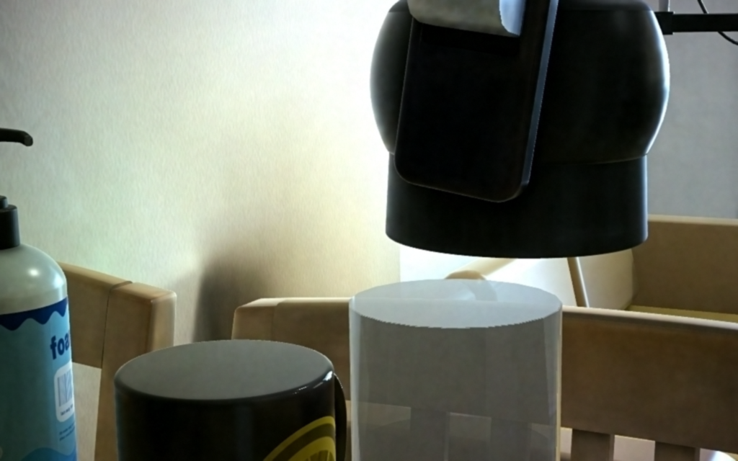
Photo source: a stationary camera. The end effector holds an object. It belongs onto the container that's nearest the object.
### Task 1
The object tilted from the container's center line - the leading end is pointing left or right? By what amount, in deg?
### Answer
1° left
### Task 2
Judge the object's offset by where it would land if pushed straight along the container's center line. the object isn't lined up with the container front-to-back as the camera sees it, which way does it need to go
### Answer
back, away from the camera
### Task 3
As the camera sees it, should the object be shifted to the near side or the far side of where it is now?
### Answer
the far side
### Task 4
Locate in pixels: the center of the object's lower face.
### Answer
(514, 233)
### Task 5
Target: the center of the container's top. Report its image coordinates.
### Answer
(454, 301)
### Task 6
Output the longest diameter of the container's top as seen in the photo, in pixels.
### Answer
214
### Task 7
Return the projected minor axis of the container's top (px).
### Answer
49
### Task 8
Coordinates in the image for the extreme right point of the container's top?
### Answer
(563, 302)
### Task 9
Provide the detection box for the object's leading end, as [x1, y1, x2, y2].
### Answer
[385, 213, 647, 259]
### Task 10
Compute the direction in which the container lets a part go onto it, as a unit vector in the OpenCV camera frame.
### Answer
[0.01, 0.99, 0.17]
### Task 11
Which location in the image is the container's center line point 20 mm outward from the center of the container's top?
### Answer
(454, 200)
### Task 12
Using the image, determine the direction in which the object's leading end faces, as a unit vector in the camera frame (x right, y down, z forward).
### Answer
[0.00, 0.99, 0.17]
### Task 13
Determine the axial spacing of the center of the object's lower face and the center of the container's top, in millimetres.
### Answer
15.5
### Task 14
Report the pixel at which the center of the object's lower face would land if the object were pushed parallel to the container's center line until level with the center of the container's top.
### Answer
(513, 315)
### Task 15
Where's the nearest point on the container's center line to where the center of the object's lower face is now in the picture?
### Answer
(454, 223)
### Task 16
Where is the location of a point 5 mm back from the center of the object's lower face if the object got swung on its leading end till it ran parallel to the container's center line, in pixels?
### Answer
(514, 207)
